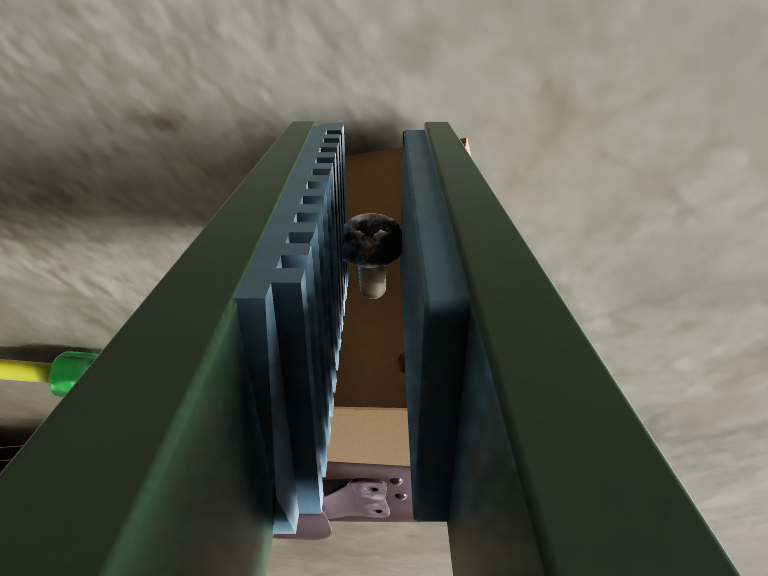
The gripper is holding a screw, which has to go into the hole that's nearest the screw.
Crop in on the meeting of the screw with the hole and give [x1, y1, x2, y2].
[220, 140, 510, 430]
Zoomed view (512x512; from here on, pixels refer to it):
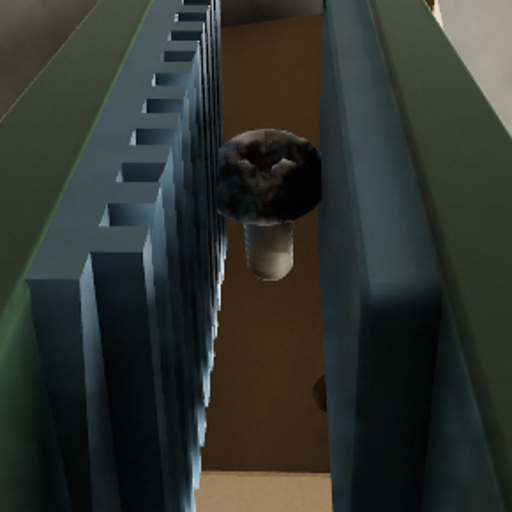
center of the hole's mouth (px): (336, 390)
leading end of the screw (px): (270, 265)
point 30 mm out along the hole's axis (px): (249, 207)
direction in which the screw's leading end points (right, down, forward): [0.02, 0.66, 0.75]
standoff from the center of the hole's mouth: 24 mm
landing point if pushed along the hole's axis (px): (337, 403)
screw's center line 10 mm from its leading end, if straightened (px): (233, 189)
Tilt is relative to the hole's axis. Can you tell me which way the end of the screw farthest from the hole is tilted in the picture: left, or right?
Right
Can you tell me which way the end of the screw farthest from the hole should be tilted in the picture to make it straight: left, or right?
Left
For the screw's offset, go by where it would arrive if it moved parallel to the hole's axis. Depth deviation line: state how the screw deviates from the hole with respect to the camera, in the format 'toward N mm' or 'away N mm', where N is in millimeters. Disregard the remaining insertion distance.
toward 2 mm
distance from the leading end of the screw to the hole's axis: 2 mm
